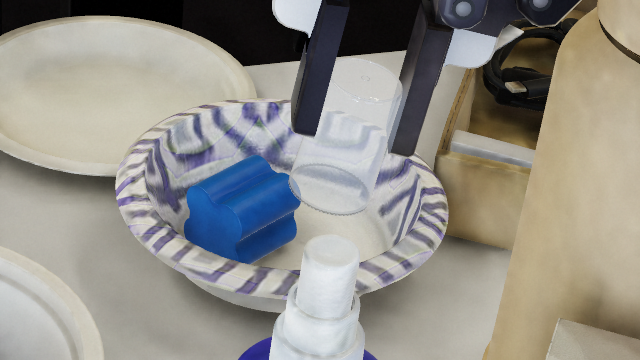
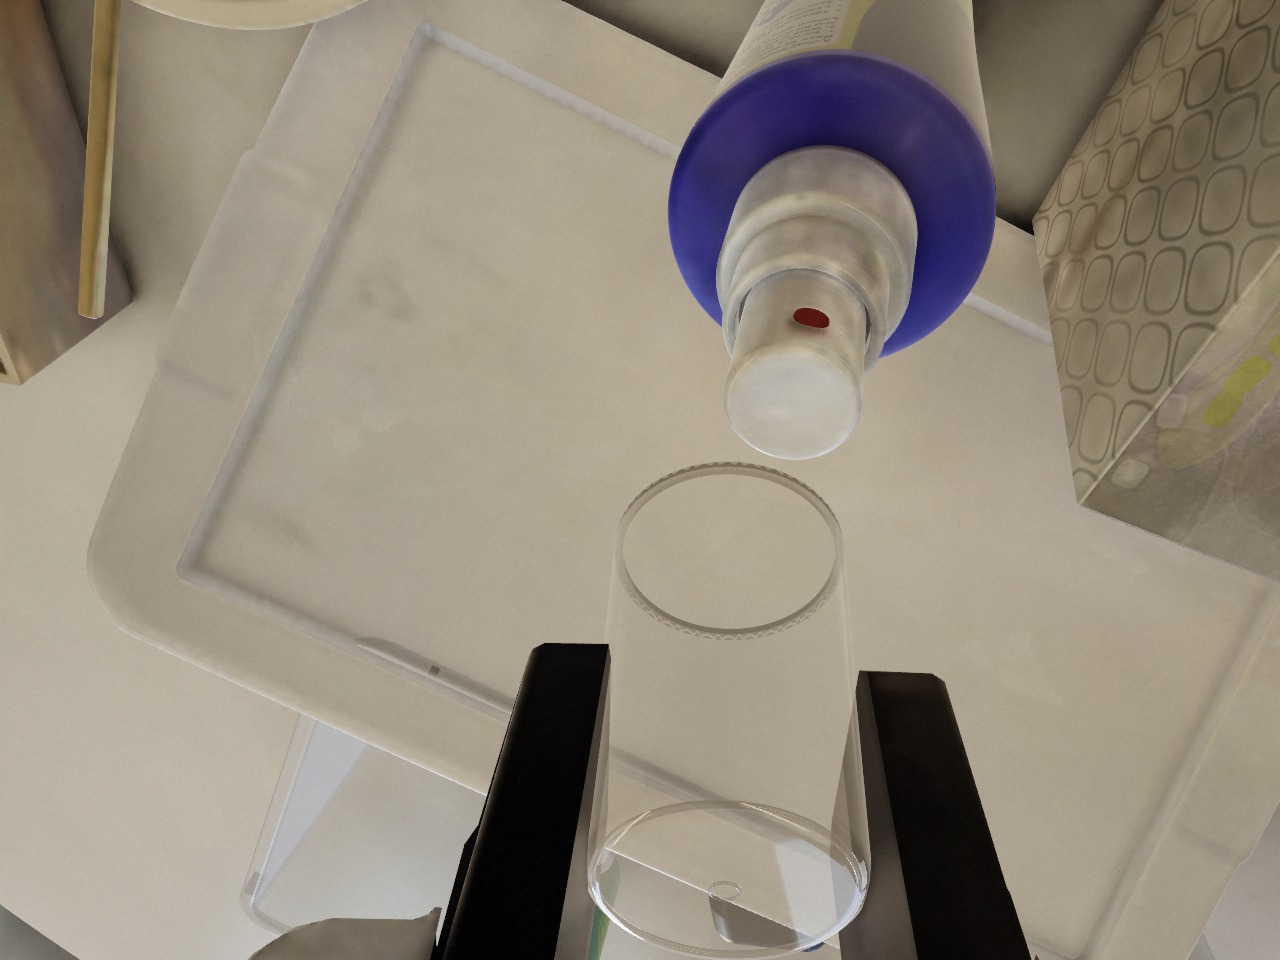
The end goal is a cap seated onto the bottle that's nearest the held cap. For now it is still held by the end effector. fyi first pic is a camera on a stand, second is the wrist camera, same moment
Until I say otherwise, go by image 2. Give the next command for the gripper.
Tilt the cap's tail end 9° left, pivoting on its leading end. Move the cap 3.0 mm right and 3.7 mm closer to the camera. Then push it straight on.

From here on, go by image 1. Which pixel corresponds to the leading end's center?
(329, 189)

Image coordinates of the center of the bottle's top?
(332, 250)

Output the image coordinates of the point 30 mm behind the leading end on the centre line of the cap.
(358, 99)

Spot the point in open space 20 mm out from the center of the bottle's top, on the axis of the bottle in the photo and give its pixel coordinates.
(340, 193)

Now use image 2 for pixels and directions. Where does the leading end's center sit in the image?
(728, 553)

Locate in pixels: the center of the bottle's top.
(790, 407)

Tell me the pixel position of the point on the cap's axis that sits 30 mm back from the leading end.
(725, 809)

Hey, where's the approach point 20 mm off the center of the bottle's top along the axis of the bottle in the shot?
(768, 512)

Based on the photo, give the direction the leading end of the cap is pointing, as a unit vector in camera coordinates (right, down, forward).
[0.08, -0.60, 0.79]

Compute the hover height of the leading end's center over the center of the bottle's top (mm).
23.3 mm

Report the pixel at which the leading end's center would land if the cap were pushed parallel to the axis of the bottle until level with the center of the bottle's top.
(758, 427)

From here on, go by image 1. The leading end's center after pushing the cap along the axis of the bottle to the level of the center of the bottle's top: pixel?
(320, 256)

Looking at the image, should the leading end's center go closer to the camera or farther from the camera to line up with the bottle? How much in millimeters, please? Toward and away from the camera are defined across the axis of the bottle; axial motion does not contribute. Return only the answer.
Farther, 3.6 mm
